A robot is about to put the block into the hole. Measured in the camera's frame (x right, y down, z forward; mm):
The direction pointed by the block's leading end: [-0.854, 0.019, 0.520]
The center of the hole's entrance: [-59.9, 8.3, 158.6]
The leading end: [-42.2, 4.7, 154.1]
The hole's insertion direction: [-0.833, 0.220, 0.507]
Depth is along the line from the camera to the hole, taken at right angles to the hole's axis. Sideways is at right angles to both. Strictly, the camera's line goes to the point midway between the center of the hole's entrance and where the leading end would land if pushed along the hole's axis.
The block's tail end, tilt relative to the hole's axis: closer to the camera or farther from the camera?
closer

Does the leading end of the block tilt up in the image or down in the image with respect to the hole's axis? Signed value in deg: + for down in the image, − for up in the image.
-11

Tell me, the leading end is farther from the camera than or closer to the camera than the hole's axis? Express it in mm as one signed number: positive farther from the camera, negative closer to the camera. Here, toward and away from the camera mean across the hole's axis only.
5.2
